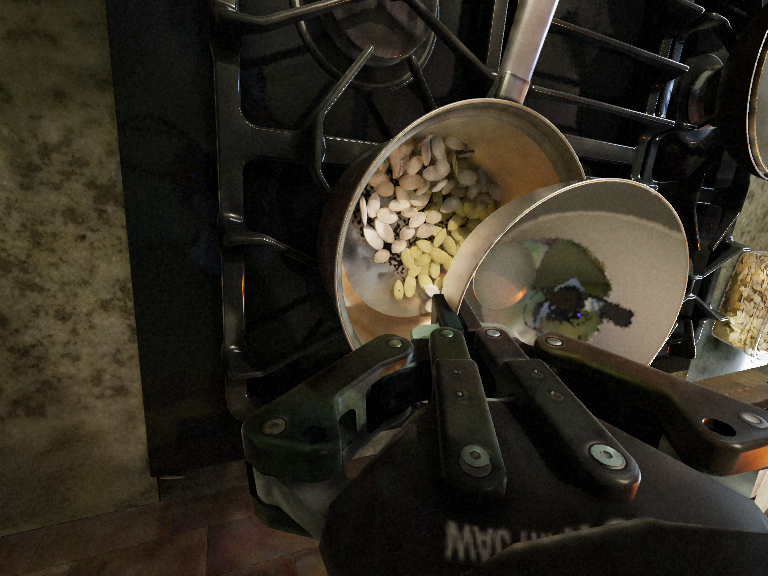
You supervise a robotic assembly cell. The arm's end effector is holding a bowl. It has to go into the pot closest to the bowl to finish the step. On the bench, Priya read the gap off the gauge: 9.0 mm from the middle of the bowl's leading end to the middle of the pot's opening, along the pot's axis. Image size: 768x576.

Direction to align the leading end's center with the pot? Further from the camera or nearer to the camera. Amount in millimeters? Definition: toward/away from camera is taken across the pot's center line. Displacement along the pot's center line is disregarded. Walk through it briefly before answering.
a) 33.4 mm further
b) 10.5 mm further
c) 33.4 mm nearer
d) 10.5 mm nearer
Leading end at (503, 276), pot at (481, 266)
Gap along the axis ≈ 9.0 mm
Pushed straight in, it lands at (493, 273)
Its miss has a component of 13.7 px further from the camera
Scale that way ≈ 1.3 px/mm
Offset = 13.7 / 1.3 = 10.5 mm
Final answer: d
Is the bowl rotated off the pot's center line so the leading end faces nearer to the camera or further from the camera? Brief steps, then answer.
Leading end at (503, 276)
50 mm back along its center line: (563, 312)
If it were straight, that would be at (576, 302)
The difference has a component of 6.3 px nearer to the camera
At about 1.44 px/mm, that's 6.3 / 1.44 = 4.4 mm
Its tail end leans asin(4.4 / 50) = 5° that way, so its leading end points further from the camera
Final answer: further
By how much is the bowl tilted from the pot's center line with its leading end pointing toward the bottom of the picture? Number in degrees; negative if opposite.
-7
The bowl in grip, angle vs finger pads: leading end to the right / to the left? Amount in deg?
left, 15 degrees
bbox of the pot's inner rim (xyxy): [337, 103, 590, 399]
